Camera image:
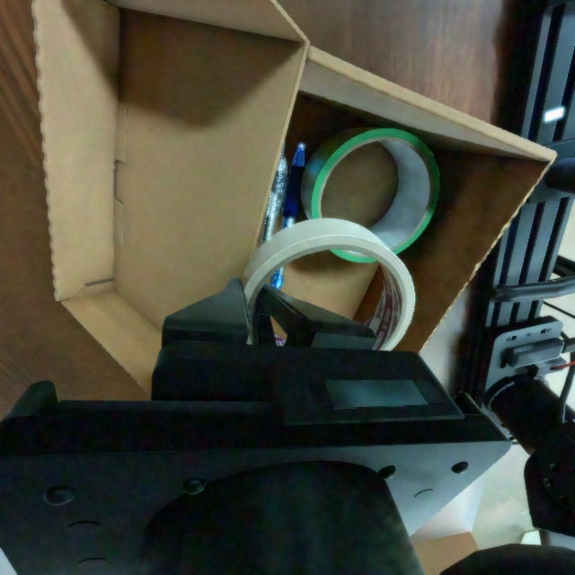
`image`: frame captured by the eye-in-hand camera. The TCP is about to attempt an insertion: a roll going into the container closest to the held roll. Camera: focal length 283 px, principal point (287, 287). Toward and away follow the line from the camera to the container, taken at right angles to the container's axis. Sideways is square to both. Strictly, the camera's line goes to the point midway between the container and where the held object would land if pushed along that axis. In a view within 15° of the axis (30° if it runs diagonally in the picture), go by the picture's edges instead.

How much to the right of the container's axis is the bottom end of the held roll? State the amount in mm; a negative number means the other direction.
-23.0
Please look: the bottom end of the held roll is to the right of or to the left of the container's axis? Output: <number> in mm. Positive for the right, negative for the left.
-23.0
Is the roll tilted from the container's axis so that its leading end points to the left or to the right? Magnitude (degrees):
right, 1°
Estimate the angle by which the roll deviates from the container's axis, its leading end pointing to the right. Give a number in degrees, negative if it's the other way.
1
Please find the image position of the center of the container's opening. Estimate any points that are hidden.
(358, 285)
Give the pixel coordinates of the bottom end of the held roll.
(318, 294)
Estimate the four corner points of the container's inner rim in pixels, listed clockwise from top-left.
(305, 58), (546, 160), (384, 399), (220, 377)
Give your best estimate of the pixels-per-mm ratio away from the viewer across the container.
1.4
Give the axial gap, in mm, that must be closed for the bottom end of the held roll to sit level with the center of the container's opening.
4.7 mm
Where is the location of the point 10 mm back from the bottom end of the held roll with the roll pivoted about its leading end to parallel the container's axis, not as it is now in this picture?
(322, 303)
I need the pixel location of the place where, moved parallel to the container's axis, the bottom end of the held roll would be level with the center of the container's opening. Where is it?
(317, 290)
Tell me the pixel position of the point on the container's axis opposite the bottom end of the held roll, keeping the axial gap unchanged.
(360, 289)
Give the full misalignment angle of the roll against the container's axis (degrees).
1°
